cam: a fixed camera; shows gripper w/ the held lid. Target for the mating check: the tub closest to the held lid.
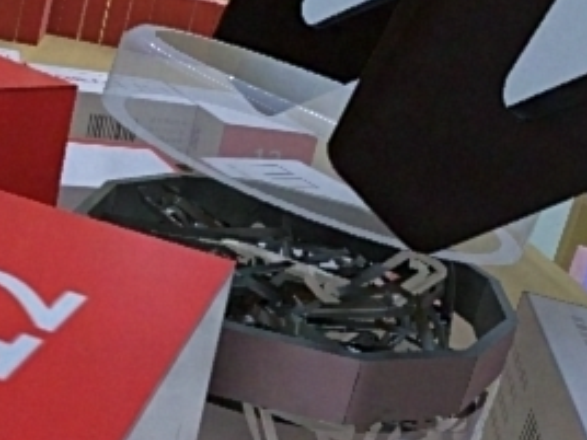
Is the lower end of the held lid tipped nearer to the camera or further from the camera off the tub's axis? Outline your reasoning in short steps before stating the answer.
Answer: Lower end at (315, 166)
10 mm back along its center line: (344, 91)
If it were straight, that would be at (336, 89)
The difference has a component of 0.6 px further from the camera
At about 1.06 px/mm, that's 0.6 / 1.06 = 0.6 mm
Its tail end leans asin(0.6 / 10) = 3° that way, so its lower end points nearer to the camera
Final answer: nearer

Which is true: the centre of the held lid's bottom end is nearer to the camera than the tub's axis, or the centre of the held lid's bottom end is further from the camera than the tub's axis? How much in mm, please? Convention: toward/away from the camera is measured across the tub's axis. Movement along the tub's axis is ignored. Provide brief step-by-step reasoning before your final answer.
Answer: Lower end at (315, 166), tub at (301, 248)
Gap along the axis ≈ 5.7 mm
Pushed straight on, it lands at (304, 208)
Its miss has a component of 38.6 px further from the camera
Scale that way ≈ 2.53 px/mm
Offset = 38.6 / 2.53 = 15.3 mm
Final answer: further, 15.3 mm

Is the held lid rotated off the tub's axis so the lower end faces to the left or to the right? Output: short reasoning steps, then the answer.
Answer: Lower end at (315, 166)
10 mm back along its center line: (344, 91)
If it were straight, that would be at (336, 89)
The difference has a component of 8.8 px to the right
At about 8.16 px/mm, that's 8.8 / 8.16 = 1.1 mm
Its tail end leans asin(1.1 / 10) = 6° that way, so its lower end points to the left
Final answer: left
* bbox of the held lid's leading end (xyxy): [102, 87, 521, 264]
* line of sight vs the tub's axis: 71°
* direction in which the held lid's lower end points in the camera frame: [-0.37, 0.91, 0.18]
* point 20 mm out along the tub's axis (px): (349, 70)
